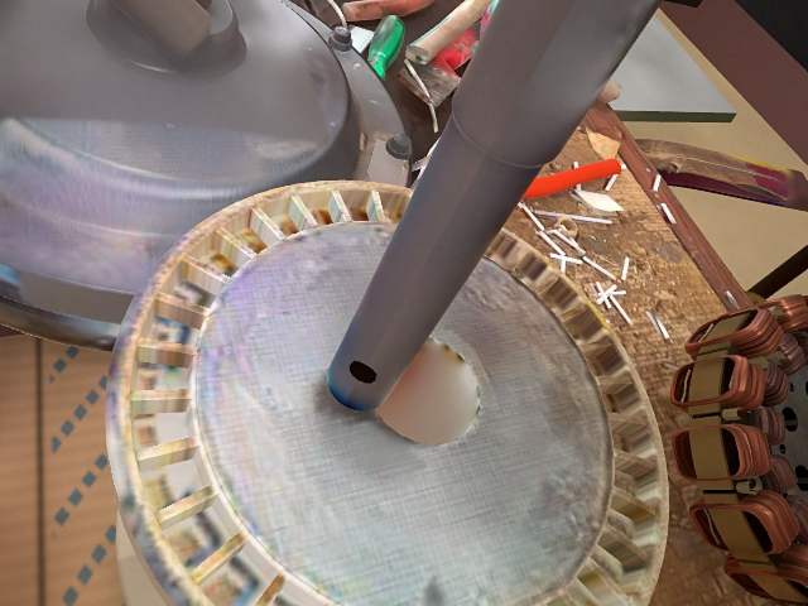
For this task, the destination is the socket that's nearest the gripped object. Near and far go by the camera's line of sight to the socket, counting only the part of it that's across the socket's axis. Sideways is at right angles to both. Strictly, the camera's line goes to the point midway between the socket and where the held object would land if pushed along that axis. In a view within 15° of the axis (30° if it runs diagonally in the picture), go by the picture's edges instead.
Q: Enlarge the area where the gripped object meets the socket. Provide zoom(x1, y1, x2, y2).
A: zoom(120, 190, 510, 580)
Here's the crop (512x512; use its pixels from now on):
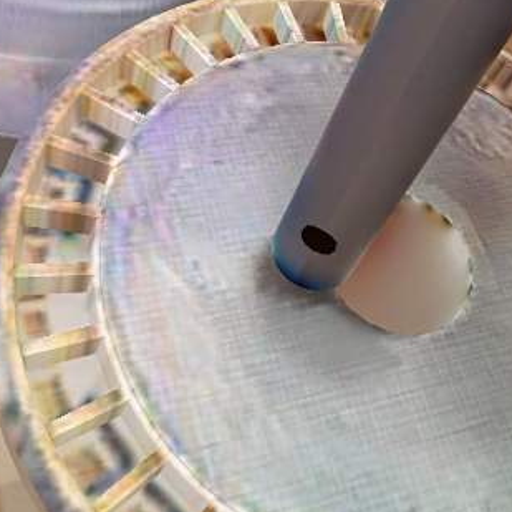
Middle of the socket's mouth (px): x=399, y=258
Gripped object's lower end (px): x=313, y=252
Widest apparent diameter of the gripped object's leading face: 86 px
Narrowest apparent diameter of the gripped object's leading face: 73 px
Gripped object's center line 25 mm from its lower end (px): x=362, y=165
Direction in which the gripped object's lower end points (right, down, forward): [-0.33, 0.58, 0.75]
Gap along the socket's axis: 0.2 mm
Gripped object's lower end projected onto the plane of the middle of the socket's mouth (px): x=312, y=253
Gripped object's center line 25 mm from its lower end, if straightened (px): x=364, y=167

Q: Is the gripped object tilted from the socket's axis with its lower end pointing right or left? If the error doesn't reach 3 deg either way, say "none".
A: none

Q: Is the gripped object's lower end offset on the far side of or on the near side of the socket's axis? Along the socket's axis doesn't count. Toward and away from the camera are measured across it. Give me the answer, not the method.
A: Near side
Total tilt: 1 deg
